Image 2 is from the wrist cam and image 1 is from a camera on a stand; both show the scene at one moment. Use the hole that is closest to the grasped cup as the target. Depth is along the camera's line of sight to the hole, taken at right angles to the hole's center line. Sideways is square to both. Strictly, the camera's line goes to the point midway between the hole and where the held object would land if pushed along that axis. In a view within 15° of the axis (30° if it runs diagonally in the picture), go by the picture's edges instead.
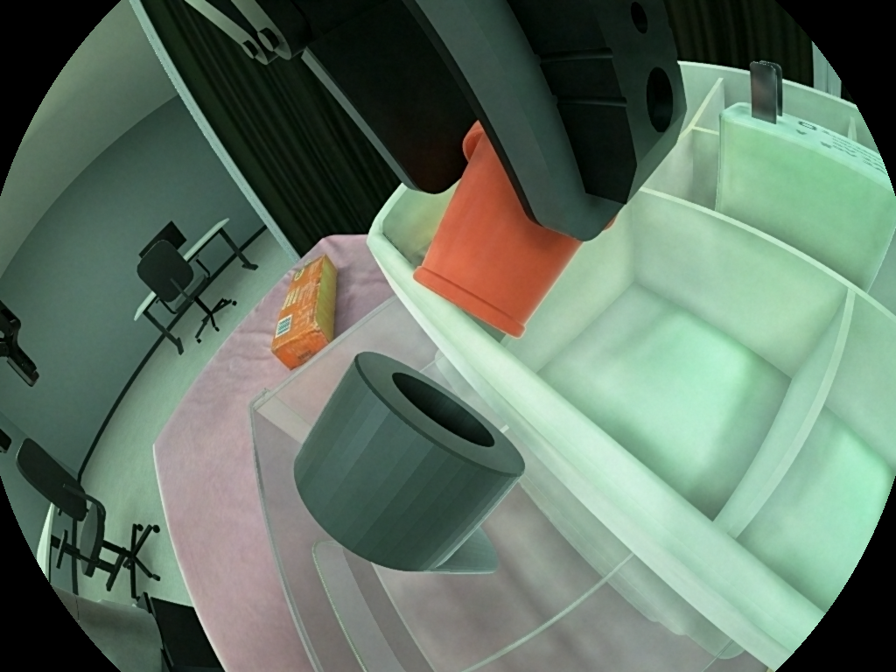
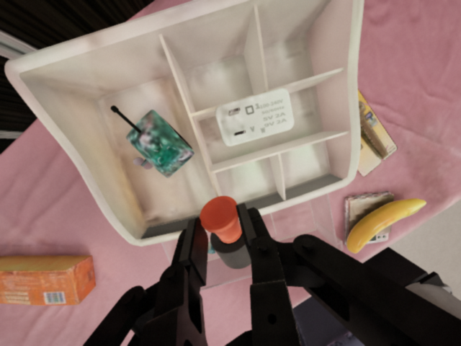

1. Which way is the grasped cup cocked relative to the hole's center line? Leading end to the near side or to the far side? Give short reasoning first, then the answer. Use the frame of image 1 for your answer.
Leading end at (465, 308)
10 mm back along its center line: (494, 258)
If it were straight, that would be at (497, 261)
The difference has a component of 1.4 px to the near side
At about 1.46 px/mm, that's 1.4 / 1.46 = 1.0 mm
Its back end leans asin(1.0 / 10) = 6° that way, so its leading end points to the far side
Answer: Far side
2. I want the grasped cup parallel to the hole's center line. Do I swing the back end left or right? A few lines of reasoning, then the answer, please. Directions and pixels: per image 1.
Leading end at (465, 308)
10 mm back along its center line: (494, 258)
If it were straight, that would be at (497, 261)
The difference has a component of 4.1 px left
At about 5.82 px/mm, that's 4.1 / 5.82 = 0.7 mm
Its back end leans asin(0.7 / 10) = 4° that way, so its leading end points right
Answer: Right
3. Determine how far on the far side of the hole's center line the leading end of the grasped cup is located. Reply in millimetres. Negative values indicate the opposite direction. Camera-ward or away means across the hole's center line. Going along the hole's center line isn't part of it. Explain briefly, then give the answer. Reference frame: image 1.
Image 1: leading end at (465, 308), hole at (444, 408)
Image 2: leading end at (230, 231), hole at (230, 231)
Let g be the gap along the axis, d the offset away from image 1's camera, and s the offset to the right in image 1
s ≈ -7.5 mm
In image 1 it looks 15.6 mm out along the axis: 0.98 g + 0.22 d + 0.01 s = 15.6
In image 2 it looks 0.2 mm out along the axis: 0.66 g + 0.67 d + 0.33 s = 0.2
Solving: g = 19.4 mm, d = -15.1 mm
Answer: -15.1
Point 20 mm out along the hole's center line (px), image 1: (496, 333)
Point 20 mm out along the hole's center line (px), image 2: (223, 218)
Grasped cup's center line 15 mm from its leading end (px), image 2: (224, 221)
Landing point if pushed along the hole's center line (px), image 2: (237, 244)
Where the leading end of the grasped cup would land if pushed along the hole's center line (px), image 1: (402, 401)
